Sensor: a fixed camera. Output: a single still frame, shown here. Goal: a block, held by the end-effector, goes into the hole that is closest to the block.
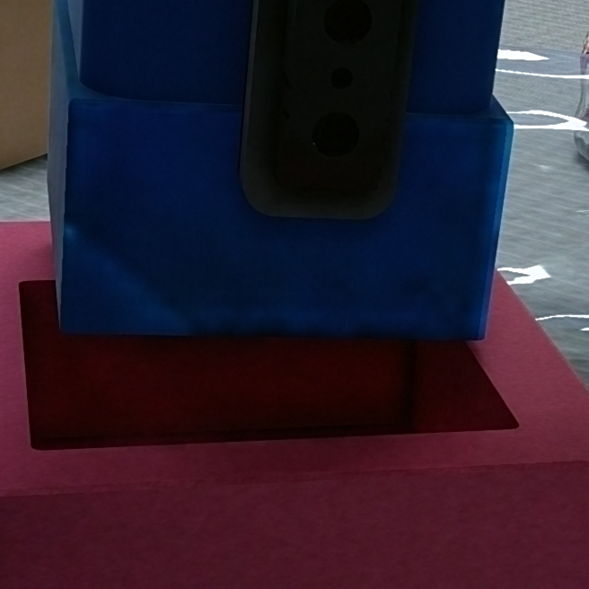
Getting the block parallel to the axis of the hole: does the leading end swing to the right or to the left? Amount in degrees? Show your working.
Leading end at x=252, y=253
10 mm back along its center line: x=257, y=196
If it were straight, that would be at x=253, y=195
The difference has a component of 3.7 px to the right
At about 6.18 px/mm, that's 3.7 / 6.18 = 0.6 mm
Its top leans asin(0.6 / 10) = 3° that way, so its leading end points to the left
=> 3° right
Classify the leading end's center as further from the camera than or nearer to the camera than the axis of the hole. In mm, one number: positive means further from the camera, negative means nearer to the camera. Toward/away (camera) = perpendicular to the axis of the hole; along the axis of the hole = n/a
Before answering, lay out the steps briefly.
Leading end at x=252, y=253, hole at x=250, y=349
Gap along the axis ≈ 6.8 mm
Pushed straight in, it lands at x=251, y=292
Its miss has a component of 56.7 px further from the camera
Scale that way ≈ 2.21 px/mm
Offset = 56.7 / 2.21 = 25.7 mm
=> 25.7
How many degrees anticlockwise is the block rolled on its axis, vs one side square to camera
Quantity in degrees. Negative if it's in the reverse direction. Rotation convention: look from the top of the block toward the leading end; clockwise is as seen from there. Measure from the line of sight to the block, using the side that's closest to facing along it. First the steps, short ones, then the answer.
Across its leading end, its midline runs from x=52, y=248 to x=442, y=258
Square to the camera, that would run from x=54, y=236 to x=446, y=270
So it's rolled about 9° anticlockwise
=> 9
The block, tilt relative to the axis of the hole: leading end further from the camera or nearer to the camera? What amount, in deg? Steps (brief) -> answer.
Leading end at x=252, y=253
10 mm back along its center line: x=257, y=196
If it were straight, that would be at x=253, y=195
The difference has a component of 1.2 px nearer to the camera
At about 1.8 px/mm, that's 1.2 / 1.8 = 0.7 mm
Its top leans asin(0.7 / 10) = 4° that way, so its leading end points further from the camera
=> 4° further
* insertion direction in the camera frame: [-0.06, 0.93, 0.36]
